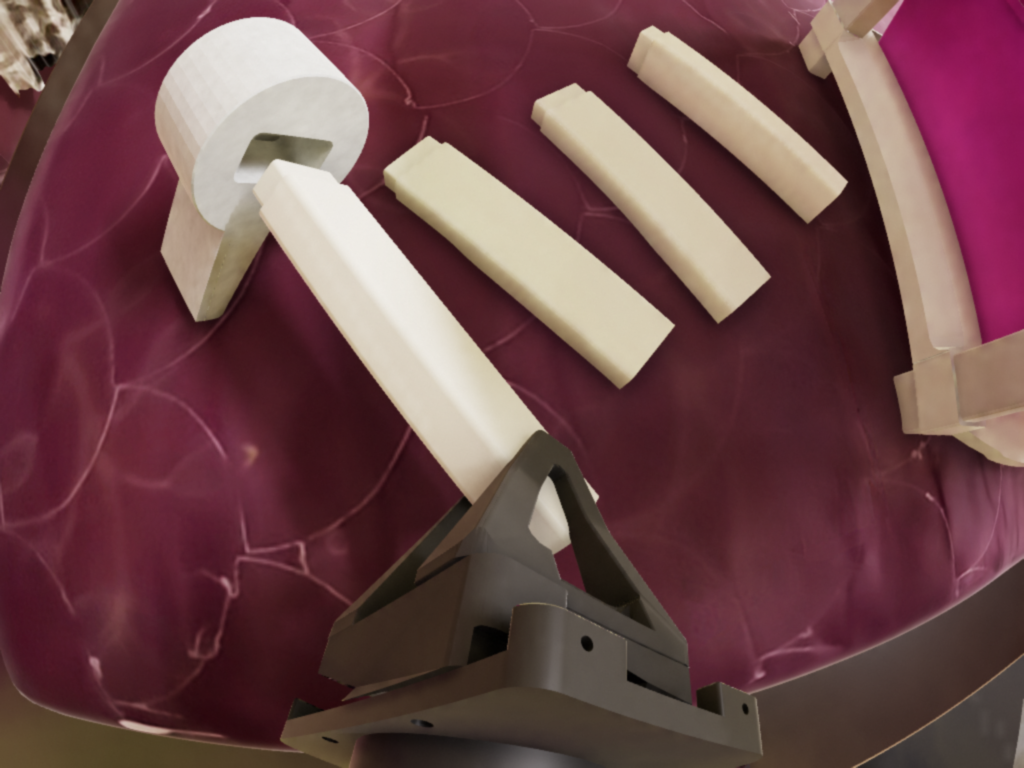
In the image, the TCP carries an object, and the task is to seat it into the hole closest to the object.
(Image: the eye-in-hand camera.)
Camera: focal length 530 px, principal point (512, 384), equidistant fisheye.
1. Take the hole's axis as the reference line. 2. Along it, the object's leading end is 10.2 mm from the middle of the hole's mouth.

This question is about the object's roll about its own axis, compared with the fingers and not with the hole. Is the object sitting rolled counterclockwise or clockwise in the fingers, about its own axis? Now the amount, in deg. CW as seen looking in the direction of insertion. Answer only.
9° clockwise

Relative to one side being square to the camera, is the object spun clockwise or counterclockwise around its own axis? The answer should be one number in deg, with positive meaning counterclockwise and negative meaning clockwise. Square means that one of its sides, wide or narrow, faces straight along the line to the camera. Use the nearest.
+27

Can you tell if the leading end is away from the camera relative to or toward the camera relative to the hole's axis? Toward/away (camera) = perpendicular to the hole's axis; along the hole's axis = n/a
Away

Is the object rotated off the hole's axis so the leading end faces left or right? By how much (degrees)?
0°

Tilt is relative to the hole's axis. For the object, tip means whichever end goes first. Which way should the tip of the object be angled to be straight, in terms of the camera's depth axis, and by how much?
Away from the camera, 2°

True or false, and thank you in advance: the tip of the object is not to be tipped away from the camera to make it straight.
False

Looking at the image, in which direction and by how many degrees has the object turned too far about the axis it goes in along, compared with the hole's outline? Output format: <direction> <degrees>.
clockwise 9

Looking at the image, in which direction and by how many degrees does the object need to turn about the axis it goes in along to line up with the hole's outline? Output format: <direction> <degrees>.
counterclockwise 9
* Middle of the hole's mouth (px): (284, 160)
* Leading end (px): (292, 182)
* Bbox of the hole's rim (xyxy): [230, 131, 336, 185]
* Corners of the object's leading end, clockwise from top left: (274, 158), (332, 173), (309, 202), (250, 192)
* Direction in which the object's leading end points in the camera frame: [-0.63, -0.77, 0.10]
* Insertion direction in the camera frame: [-0.62, -0.77, 0.13]
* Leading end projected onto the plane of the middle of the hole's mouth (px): (281, 166)
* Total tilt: 2°
